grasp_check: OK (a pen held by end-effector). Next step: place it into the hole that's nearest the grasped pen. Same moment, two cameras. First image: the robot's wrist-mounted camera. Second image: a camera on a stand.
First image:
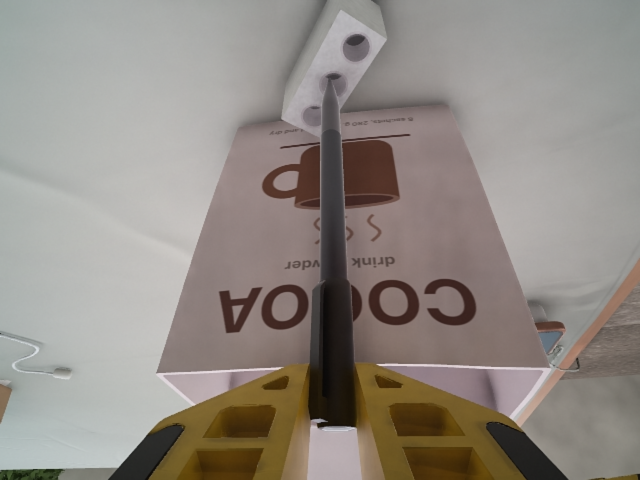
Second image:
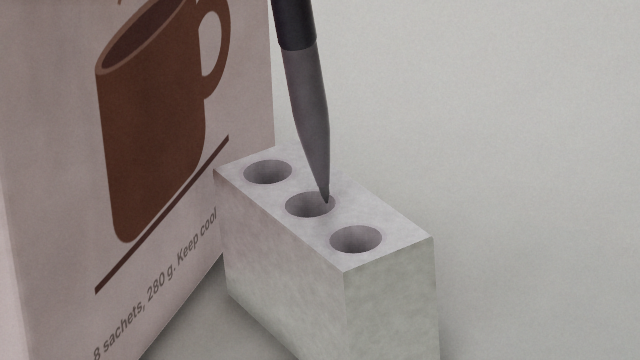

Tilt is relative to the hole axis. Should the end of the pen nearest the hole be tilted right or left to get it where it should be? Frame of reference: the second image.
left
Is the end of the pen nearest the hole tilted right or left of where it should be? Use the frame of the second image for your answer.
right
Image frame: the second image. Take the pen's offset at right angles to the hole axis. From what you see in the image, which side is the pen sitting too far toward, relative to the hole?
The right
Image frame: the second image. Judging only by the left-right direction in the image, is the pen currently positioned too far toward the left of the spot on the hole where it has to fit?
No
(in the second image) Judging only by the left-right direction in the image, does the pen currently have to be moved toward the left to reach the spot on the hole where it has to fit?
Yes
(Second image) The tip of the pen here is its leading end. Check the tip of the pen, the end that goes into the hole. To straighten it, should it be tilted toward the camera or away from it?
Away from it
